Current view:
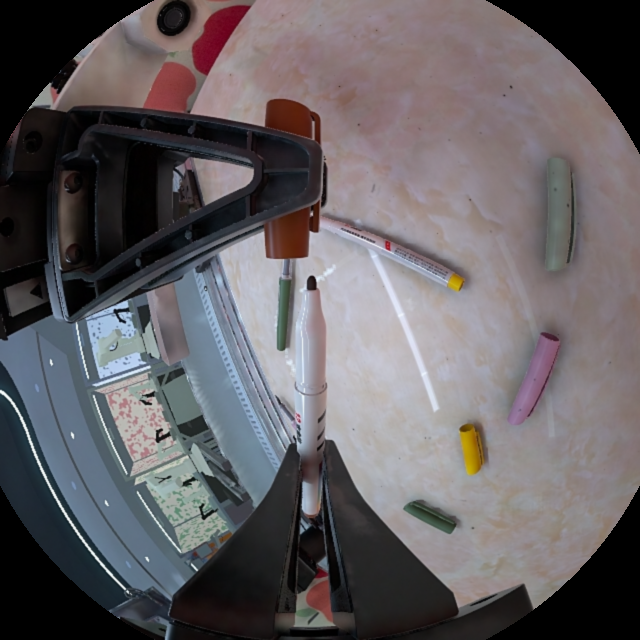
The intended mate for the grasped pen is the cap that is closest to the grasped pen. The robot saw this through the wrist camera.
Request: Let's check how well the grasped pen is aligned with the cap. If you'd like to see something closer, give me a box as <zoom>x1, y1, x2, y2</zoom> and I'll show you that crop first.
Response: <zoom>250, 220, 420, 390</zoom>
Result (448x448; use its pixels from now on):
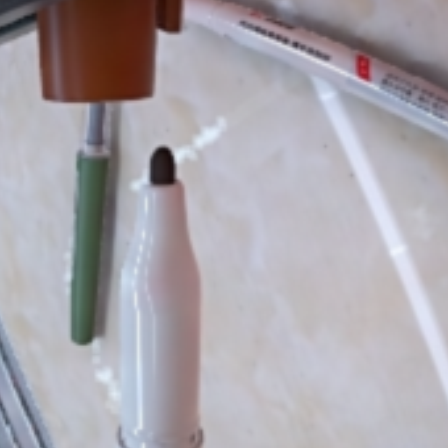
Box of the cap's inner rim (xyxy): [49, 93, 147, 102]
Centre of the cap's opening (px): (98, 97)

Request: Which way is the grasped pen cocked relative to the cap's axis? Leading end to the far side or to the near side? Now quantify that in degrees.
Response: Near side, 5°

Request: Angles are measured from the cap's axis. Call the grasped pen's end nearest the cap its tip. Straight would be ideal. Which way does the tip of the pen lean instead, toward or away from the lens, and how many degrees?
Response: Toward the lens, 5°
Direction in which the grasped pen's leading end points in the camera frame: [0.02, -0.91, -0.41]
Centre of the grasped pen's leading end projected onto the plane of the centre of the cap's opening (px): (163, 100)
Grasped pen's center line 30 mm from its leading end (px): (160, 414)

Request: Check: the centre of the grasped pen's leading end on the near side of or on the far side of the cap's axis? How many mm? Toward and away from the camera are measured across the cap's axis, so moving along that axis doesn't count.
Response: Can't tell exactly from this view: probably between 10 mm to the near side and 1 mm to the far side. I'd look again from closer, or from another side.
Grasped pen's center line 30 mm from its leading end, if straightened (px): (163, 427)

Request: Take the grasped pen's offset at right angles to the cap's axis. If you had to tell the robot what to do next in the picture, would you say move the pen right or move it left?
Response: I'd say move it left.
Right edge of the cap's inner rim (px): (147, 96)
